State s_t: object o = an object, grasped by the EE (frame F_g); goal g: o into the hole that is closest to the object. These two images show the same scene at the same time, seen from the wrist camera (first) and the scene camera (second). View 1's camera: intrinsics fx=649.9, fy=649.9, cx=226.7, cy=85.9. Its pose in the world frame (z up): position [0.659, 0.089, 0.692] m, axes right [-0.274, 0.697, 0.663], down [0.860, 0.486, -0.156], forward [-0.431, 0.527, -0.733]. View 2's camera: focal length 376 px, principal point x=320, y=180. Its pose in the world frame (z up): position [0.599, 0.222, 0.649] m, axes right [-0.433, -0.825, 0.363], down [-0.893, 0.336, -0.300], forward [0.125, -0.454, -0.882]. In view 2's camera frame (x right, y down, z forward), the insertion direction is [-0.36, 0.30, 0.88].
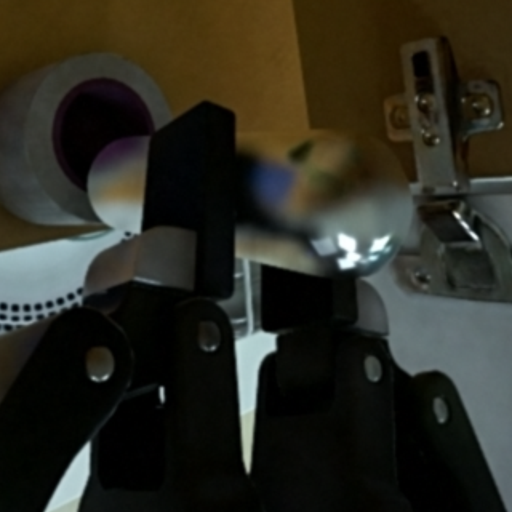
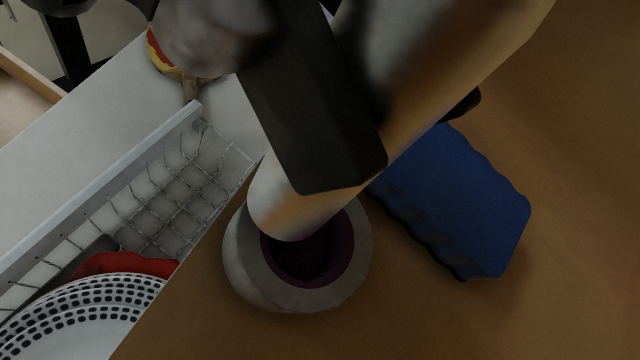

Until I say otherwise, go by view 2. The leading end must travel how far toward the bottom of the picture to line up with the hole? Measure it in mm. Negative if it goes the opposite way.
8.0

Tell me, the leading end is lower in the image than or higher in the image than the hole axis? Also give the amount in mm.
higher, 8.0 mm

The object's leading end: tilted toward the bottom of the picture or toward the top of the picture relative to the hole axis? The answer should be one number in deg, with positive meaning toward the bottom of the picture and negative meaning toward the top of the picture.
9

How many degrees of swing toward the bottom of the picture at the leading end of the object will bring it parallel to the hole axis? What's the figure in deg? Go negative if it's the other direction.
-9

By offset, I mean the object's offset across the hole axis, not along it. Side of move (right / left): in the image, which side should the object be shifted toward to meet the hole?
Right

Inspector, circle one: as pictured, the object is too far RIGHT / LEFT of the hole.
Left

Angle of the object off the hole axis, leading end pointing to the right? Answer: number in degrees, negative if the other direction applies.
0

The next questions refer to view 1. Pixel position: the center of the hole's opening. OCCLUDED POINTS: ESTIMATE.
x=106, y=136

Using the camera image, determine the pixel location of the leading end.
x=129, y=183

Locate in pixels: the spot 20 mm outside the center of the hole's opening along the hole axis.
x=145, y=128

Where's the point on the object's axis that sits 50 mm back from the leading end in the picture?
x=231, y=192

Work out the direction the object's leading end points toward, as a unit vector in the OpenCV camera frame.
[-0.57, 0.08, 0.82]

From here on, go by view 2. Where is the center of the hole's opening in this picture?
x=309, y=236

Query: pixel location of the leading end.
x=285, y=204

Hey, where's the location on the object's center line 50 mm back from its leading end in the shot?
x=354, y=114

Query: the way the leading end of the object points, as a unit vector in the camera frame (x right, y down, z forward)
[-0.37, 0.44, 0.82]

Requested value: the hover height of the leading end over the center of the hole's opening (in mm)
10.1 mm

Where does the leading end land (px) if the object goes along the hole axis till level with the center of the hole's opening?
x=277, y=211

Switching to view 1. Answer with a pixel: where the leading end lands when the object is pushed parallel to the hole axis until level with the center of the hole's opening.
x=109, y=184
